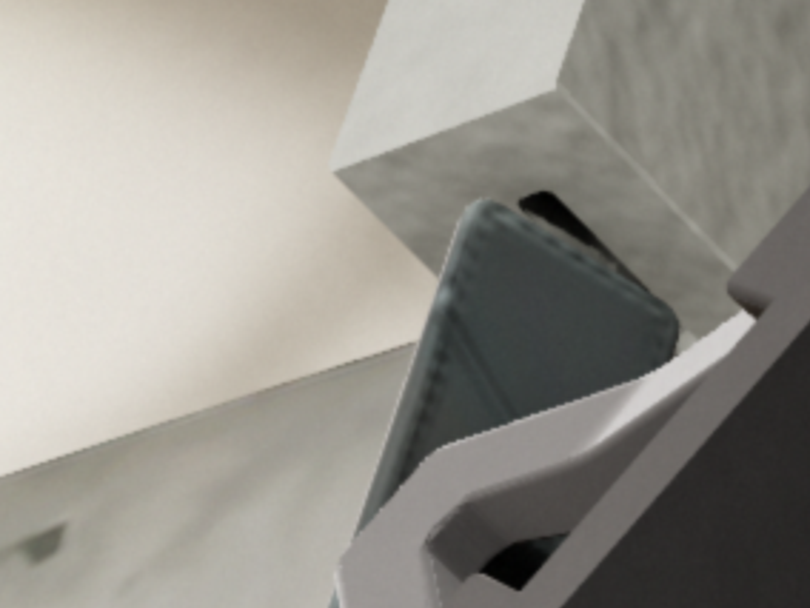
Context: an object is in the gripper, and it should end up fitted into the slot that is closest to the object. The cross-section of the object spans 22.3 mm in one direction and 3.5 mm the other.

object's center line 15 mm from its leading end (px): [537, 375]
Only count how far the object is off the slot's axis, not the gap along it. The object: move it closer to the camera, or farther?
Farther
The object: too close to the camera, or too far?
Too close
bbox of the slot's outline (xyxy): [517, 193, 703, 357]
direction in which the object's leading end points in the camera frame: [0.29, -0.72, 0.63]
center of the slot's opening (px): [610, 276]
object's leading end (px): [576, 256]
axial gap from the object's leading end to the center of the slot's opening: 2.8 mm
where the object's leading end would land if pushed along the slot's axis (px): [583, 233]
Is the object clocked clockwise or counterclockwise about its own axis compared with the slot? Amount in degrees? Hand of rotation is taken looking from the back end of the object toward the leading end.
counterclockwise, 21°
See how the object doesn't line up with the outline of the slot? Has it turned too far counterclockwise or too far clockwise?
counterclockwise
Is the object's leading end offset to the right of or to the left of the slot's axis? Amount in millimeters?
left, 3.4 mm
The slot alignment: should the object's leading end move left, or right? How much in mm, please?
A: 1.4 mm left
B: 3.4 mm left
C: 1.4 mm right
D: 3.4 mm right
D
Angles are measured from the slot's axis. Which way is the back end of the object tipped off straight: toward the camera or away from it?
The back end is tipped toward the camera.
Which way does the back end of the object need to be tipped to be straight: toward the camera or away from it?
The back end needs to be tipped away from the camera.
